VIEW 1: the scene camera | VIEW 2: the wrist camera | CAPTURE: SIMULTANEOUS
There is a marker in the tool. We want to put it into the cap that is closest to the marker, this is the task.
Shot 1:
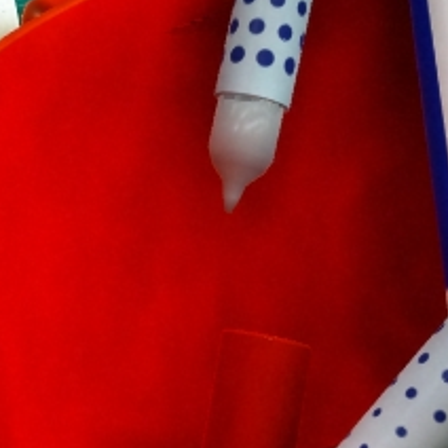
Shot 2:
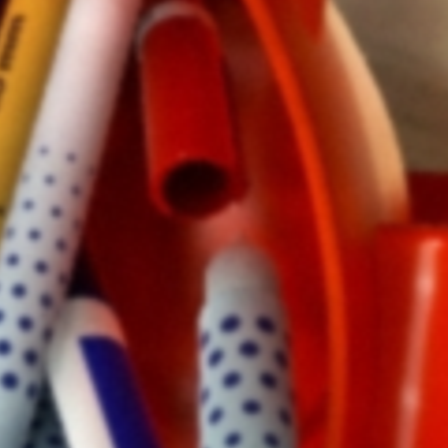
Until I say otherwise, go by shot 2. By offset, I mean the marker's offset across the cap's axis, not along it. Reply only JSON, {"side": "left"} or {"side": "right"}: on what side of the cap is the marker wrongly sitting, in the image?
{"side": "right"}
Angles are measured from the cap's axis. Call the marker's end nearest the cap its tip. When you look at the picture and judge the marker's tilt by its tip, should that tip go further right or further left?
The tip should go further left.
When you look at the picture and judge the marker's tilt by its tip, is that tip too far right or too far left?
The tip is too far right.
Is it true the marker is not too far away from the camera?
Yes
